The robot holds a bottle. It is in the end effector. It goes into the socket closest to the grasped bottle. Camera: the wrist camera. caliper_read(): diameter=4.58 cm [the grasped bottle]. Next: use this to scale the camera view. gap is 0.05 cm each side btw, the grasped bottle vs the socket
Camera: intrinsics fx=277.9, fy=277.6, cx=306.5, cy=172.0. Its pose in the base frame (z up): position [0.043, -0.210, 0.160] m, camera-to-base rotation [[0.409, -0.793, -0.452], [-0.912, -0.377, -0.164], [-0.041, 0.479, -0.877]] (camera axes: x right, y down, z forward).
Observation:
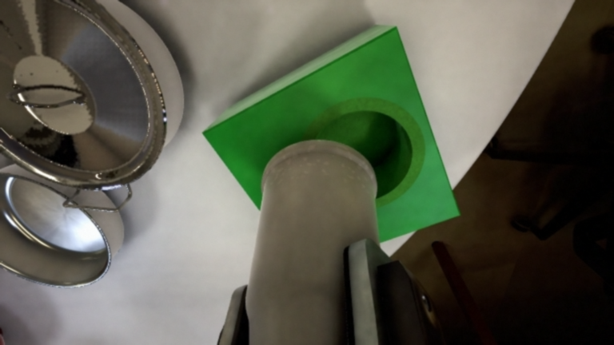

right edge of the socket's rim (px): x=412, y=152
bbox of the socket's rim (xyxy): [310, 110, 412, 201]
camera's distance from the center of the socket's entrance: 13.1 cm
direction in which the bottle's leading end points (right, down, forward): [0.05, -0.66, 0.75]
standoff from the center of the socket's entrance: 19.0 mm
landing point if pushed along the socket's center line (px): x=318, y=163
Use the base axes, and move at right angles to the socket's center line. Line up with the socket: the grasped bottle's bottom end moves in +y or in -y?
-y
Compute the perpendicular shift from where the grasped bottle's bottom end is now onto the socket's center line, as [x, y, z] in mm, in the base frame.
[9.9, -16.6, 0.0]
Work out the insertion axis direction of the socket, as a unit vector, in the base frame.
[0.00, 0.00, -1.00]
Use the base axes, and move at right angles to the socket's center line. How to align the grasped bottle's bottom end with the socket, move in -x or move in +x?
+x
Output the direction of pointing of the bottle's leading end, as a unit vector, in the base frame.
[0.20, 0.08, -0.98]
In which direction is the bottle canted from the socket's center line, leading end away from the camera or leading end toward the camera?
toward
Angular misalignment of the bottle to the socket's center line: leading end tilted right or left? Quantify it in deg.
3° right
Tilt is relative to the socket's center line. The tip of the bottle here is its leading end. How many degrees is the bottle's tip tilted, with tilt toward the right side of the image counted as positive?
3°
